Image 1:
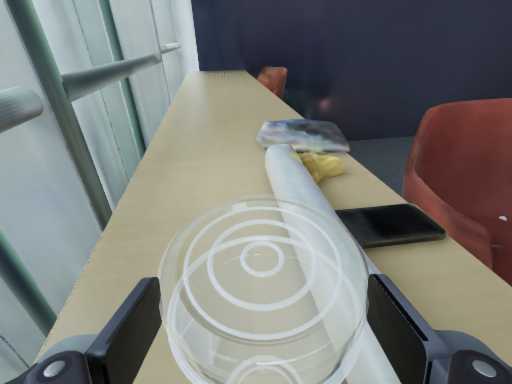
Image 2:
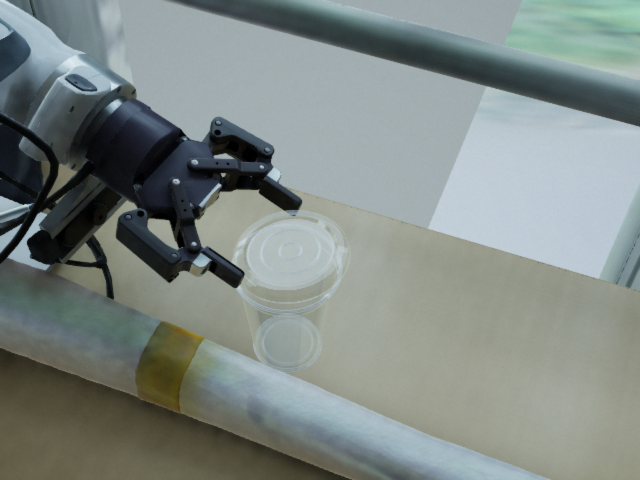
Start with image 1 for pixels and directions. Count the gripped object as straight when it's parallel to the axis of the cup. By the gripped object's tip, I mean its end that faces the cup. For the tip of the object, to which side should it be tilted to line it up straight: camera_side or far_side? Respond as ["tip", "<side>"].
["tip", "camera_side"]
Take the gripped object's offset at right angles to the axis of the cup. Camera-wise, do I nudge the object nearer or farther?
nearer
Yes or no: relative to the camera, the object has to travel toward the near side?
Yes
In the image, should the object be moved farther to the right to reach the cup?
Yes
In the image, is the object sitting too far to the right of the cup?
No
